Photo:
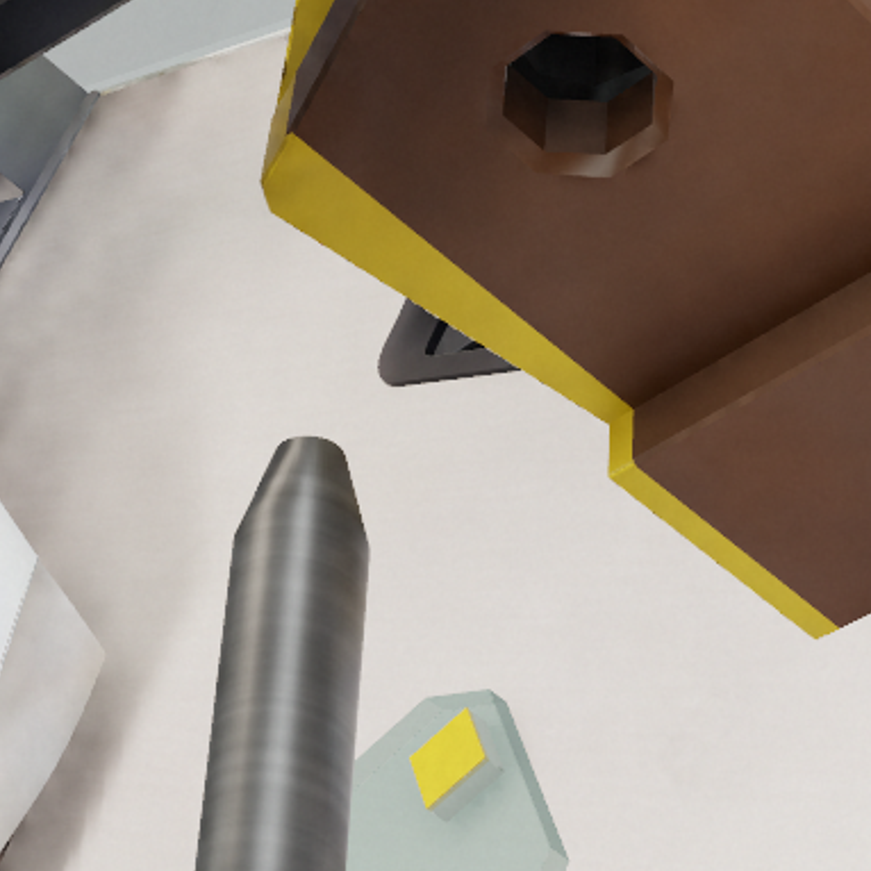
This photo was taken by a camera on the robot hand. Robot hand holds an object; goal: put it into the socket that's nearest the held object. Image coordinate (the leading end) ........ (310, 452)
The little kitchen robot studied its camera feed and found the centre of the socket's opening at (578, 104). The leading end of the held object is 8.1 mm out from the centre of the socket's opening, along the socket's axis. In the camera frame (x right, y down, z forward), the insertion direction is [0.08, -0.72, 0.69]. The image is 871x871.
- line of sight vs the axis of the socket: 39°
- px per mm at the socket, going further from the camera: 15.9
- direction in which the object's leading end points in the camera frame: [0.06, -0.79, 0.60]
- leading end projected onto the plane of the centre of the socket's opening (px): (326, 343)
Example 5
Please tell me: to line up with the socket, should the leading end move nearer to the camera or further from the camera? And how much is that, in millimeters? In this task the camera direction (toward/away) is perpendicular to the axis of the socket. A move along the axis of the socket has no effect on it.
nearer, 18 mm
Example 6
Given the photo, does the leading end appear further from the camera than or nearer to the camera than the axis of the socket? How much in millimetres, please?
further, 18 mm
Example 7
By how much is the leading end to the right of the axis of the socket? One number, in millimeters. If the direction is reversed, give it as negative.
-12
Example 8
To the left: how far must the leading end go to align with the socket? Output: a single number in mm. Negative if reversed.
-12
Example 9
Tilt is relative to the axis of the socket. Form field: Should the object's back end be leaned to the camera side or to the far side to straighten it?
The back end should be leaned 6° to the camera side.
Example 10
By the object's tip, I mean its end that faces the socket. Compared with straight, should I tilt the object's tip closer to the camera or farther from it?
Farther from the camera.
